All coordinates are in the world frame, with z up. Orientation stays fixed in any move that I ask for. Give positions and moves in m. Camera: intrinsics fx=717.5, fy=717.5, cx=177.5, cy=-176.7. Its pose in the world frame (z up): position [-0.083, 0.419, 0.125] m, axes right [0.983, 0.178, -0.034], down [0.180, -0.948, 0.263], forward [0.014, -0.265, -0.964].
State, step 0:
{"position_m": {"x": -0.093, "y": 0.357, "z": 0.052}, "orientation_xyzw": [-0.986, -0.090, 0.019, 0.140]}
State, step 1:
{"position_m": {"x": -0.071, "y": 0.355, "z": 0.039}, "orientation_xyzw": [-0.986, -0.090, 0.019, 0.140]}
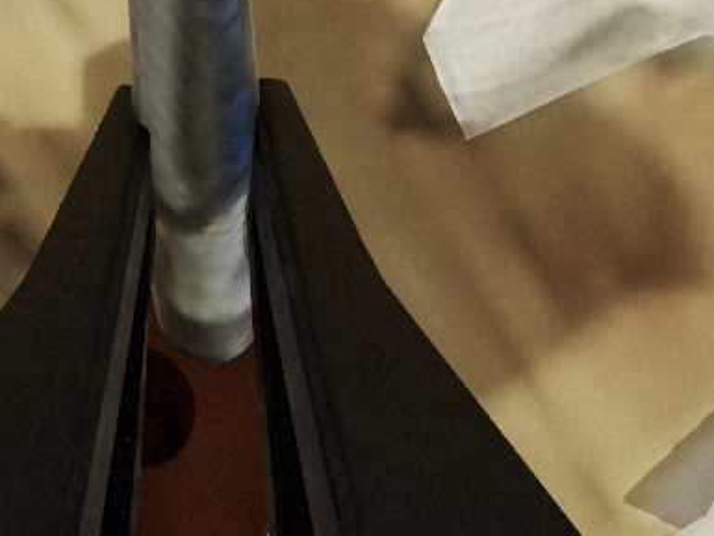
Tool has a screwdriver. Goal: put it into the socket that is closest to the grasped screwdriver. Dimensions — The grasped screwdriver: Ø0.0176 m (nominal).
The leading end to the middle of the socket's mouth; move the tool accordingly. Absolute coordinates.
{"x": -0.078, "y": 0.329, "z": 0.037}
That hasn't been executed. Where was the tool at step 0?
{"x": -0.093, "y": 0.357, "z": 0.052}
